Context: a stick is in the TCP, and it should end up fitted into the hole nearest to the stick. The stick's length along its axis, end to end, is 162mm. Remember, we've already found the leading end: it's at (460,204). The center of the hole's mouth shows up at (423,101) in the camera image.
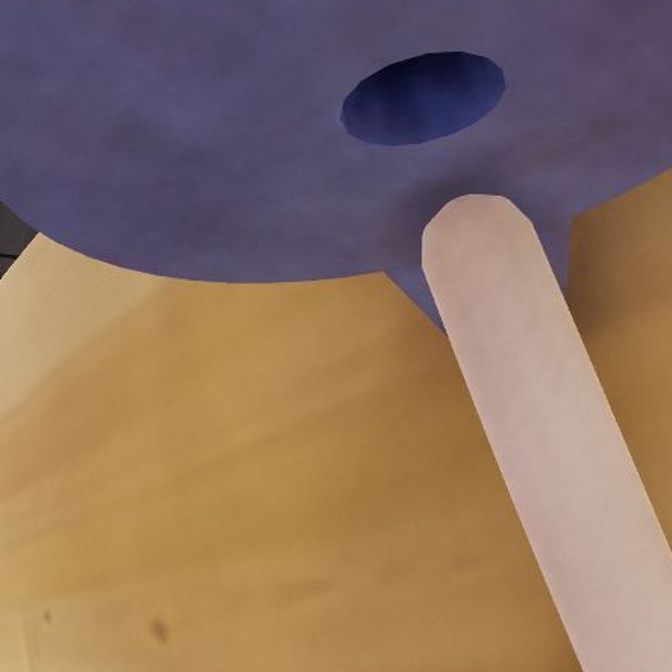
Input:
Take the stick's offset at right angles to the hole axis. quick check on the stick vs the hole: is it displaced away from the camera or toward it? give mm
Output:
away from the camera, 9.2 mm
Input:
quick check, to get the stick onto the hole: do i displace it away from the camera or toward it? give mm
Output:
toward the camera, 9.2 mm
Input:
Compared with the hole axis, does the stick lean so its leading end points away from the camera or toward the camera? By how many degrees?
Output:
0°
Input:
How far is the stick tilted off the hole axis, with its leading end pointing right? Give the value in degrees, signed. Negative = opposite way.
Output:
-7
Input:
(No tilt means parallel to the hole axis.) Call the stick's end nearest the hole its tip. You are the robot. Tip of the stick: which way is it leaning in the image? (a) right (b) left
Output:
b
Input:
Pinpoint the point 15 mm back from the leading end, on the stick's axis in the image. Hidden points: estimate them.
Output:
(547,414)
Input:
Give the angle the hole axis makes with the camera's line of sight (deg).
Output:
59
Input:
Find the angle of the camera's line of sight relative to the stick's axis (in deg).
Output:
67
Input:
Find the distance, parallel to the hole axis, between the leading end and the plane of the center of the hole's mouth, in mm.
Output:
2.9 mm
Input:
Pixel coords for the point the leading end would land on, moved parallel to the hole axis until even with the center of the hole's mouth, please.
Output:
(450,167)
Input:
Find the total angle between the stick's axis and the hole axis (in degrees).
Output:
7
